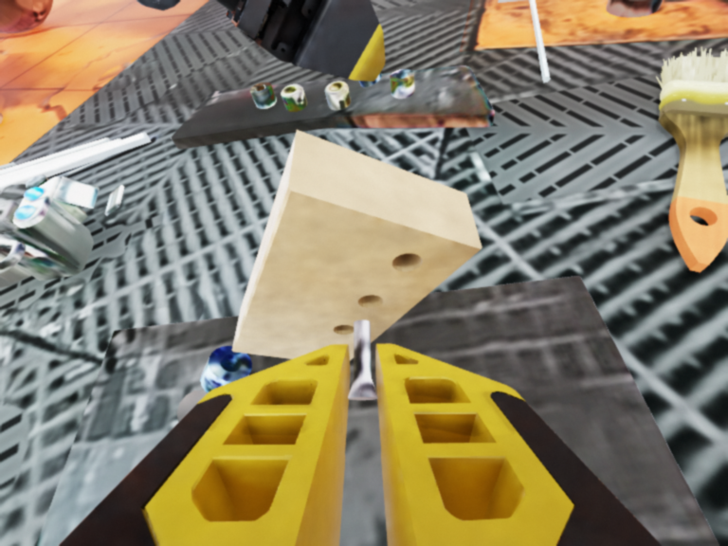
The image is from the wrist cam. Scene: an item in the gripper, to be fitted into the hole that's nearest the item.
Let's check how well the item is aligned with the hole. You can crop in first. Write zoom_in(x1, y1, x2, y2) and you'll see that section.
zoom_in(290, 260, 460, 430)
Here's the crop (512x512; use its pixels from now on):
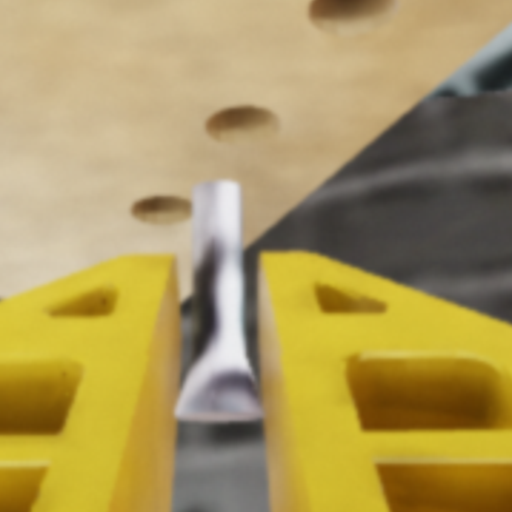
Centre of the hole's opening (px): (243, 126)
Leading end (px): (216, 188)
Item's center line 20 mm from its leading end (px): (218, 394)
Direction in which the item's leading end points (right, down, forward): [-0.01, -0.89, 0.45]
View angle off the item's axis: 72°
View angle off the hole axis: 61°
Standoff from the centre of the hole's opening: 0.4 cm
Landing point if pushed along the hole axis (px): (215, 150)
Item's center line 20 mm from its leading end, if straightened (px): (221, 388)
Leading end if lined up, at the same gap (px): (244, 164)

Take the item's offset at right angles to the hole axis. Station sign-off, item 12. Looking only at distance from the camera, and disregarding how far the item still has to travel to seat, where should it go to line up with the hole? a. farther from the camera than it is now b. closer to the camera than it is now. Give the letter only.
b

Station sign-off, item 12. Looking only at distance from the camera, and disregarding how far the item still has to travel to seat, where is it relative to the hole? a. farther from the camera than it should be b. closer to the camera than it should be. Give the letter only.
a

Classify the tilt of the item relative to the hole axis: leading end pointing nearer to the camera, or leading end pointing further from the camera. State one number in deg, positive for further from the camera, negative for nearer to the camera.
-8

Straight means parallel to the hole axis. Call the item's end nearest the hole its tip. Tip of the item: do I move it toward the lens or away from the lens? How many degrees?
Away from the lens, 8°

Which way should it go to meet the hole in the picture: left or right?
Right

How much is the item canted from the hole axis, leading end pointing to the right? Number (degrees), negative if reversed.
1
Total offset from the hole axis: 0.6 cm
